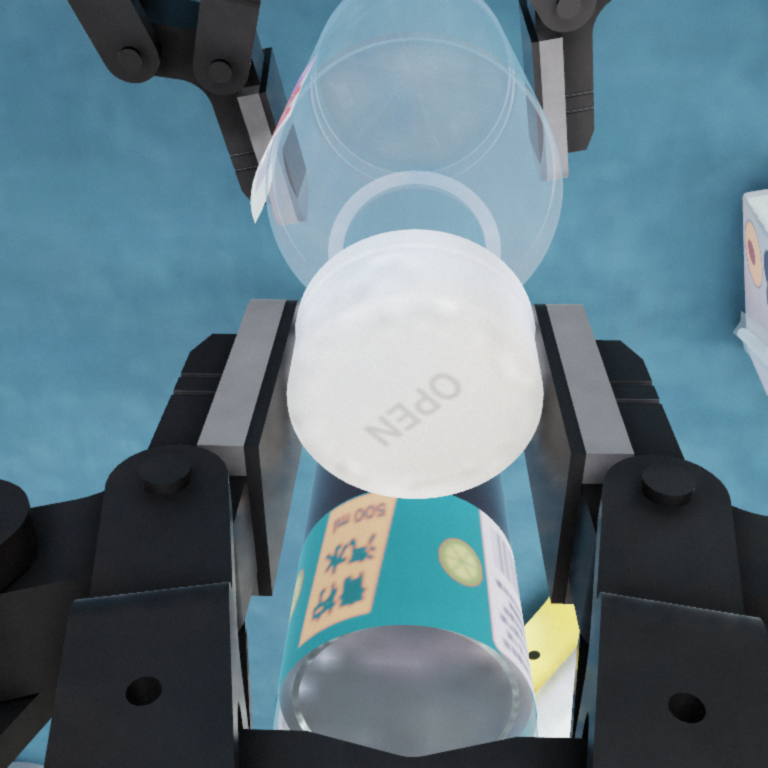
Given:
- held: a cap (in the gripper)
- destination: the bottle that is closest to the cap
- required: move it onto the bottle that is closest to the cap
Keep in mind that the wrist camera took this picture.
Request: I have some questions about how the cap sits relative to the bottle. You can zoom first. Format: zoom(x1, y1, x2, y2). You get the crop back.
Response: zoom(130, 10, 550, 430)
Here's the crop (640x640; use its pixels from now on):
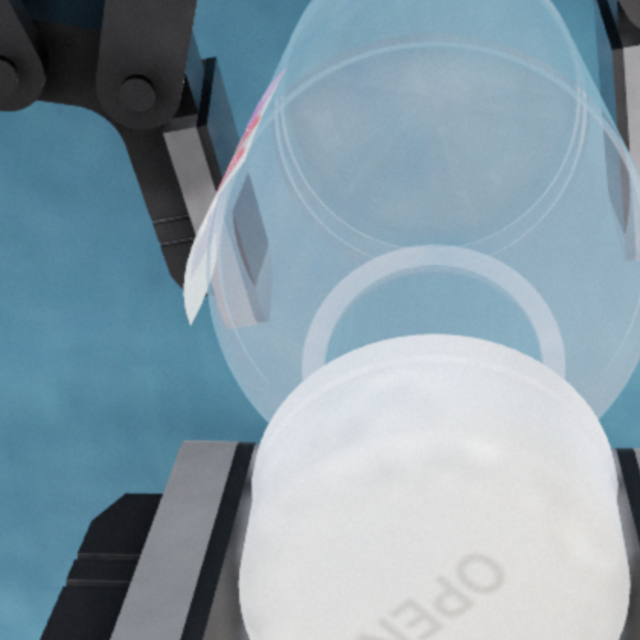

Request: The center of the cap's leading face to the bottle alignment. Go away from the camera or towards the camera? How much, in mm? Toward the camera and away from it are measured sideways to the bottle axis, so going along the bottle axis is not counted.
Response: away, 3 mm

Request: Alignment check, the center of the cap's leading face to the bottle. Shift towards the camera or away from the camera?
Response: away

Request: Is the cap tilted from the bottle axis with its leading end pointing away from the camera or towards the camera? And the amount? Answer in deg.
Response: towards, 7°

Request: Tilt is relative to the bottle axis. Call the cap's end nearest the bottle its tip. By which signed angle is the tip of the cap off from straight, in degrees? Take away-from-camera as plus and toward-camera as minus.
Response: -7°

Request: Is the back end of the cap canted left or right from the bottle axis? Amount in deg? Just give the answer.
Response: 0°
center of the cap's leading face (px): (433, 495)
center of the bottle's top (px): (432, 377)
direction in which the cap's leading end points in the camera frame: [0.03, -0.60, 0.80]
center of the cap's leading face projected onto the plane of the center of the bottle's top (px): (433, 354)
